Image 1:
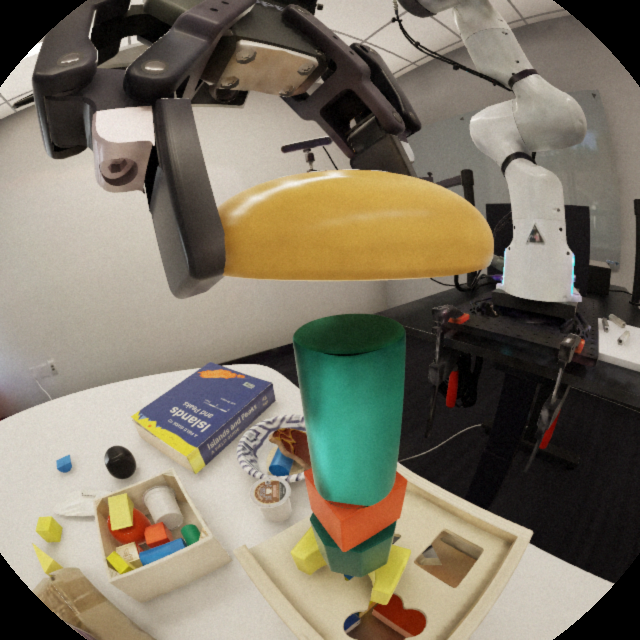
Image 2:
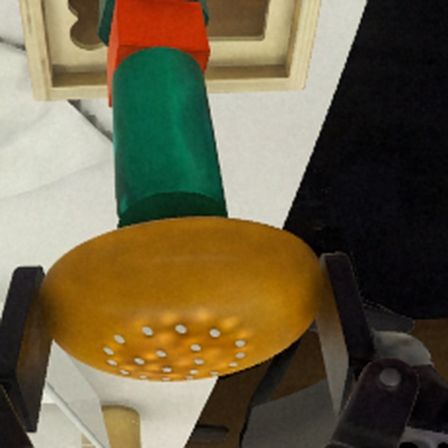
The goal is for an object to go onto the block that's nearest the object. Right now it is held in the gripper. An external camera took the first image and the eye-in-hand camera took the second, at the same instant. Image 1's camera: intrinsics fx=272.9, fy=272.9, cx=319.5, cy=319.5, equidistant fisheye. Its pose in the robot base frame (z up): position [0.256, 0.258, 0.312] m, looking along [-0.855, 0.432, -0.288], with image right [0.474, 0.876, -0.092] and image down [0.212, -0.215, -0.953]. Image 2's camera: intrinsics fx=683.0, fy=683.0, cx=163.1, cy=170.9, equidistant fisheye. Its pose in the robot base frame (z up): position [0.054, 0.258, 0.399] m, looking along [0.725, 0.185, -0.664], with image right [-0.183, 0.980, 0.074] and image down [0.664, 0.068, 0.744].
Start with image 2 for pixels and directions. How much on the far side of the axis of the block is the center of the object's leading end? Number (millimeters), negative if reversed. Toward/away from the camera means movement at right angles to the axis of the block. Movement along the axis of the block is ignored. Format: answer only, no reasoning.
-0.1
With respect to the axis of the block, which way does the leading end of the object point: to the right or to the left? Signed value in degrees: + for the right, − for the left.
0
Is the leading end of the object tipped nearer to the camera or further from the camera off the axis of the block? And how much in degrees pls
5 degrees nearer
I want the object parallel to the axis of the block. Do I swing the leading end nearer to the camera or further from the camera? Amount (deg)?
5 degrees further
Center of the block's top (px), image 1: x=349, y=328
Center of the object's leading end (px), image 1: x=344, y=252
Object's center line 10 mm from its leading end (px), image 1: x=343, y=213
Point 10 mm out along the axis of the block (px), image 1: x=346, y=291
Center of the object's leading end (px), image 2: x=181, y=290
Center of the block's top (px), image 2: x=173, y=227
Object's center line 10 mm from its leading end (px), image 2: x=184, y=326
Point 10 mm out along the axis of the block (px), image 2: x=176, y=257
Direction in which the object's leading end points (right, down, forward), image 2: [-0.07, -0.80, 0.60]
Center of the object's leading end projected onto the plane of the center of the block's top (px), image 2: x=174, y=227
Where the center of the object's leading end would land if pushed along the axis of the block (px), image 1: x=349, y=327
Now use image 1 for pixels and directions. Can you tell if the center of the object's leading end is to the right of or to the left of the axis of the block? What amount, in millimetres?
0.1 mm right
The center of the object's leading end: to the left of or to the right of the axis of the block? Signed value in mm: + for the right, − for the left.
+0.1
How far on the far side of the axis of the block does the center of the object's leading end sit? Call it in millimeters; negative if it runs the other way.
+0.3
